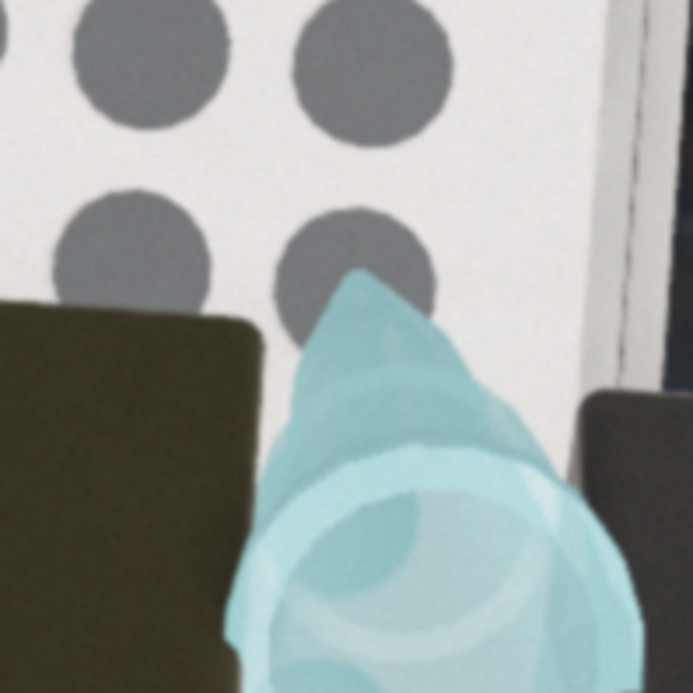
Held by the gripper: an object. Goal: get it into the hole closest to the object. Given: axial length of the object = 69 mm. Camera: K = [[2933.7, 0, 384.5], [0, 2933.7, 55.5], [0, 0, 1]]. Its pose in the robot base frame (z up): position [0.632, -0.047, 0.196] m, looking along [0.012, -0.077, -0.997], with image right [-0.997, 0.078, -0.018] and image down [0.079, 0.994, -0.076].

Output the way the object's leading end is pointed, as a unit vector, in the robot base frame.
[0.04, -0.11, -0.99]
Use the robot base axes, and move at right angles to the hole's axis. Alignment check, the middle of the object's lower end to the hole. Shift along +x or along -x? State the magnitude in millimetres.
0 mm
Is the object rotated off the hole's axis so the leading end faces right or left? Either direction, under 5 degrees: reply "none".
none
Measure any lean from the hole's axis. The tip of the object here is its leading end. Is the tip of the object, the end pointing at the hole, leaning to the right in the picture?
No
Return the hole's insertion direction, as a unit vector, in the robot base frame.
[0.00, 0.00, -1.00]
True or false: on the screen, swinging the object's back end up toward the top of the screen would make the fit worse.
False
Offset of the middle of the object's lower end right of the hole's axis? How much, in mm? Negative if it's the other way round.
0
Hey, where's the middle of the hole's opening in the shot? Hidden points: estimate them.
[353, 289]
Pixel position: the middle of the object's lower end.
[358, 287]
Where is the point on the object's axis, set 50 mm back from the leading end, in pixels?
[401, 485]
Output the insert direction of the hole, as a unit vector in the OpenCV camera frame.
[0.02, 0.08, 1.00]
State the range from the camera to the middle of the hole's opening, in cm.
13.8 cm
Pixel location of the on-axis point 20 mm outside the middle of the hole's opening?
[339, 290]
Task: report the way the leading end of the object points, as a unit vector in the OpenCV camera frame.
[-0.03, -0.04, 1.00]
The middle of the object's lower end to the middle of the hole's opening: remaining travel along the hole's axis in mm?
Unclear from nearly end-on: roughly 0 to 5 mm. A side view would help.
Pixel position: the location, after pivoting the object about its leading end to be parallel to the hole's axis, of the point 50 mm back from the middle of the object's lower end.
[312, 291]
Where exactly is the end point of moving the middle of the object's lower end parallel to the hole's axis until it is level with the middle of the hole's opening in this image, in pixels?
[360, 286]
